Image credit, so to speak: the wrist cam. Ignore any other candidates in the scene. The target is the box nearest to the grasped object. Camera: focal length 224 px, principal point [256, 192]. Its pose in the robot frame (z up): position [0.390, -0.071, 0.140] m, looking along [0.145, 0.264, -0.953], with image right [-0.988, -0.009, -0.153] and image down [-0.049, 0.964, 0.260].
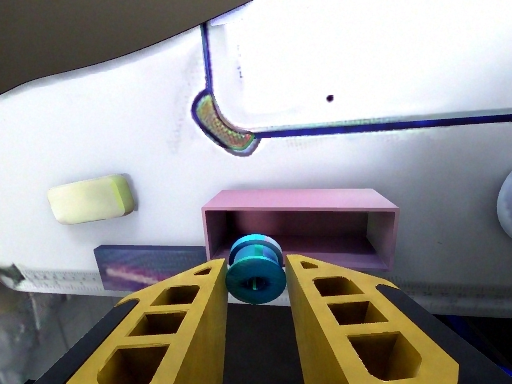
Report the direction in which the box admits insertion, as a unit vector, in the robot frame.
[0.00, 0.00, -1.00]

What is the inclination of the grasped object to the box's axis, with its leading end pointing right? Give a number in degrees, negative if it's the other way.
-9

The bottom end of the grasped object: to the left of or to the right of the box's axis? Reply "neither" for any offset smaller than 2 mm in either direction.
Left

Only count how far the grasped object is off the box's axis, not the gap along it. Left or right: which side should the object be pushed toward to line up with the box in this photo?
right

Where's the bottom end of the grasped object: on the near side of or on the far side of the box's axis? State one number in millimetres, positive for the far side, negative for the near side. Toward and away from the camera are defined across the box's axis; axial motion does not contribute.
4.2

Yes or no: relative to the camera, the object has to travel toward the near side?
Yes

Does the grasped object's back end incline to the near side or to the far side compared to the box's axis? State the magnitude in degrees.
Far side, 8 degrees

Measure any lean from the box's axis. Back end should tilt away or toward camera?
toward

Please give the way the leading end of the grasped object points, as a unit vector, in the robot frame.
[0.14, -0.15, -0.98]

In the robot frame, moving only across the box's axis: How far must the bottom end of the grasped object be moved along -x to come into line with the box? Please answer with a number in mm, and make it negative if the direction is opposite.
16.7

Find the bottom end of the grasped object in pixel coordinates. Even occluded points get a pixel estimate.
[256, 256]

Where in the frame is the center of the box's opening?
[293, 238]

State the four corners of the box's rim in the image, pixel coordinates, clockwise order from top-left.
[204, 209], [395, 211], [388, 269], [210, 261]

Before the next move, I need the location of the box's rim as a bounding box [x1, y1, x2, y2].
[204, 209, 395, 269]

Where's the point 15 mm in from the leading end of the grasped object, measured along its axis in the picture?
[255, 282]

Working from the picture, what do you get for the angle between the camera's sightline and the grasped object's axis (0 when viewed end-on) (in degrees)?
40 degrees

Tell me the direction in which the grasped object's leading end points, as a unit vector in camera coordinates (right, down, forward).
[0.01, -0.40, 0.91]

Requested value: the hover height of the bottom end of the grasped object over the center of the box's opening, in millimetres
14.9 mm

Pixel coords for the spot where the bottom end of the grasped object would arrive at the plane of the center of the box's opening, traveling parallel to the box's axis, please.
[260, 240]
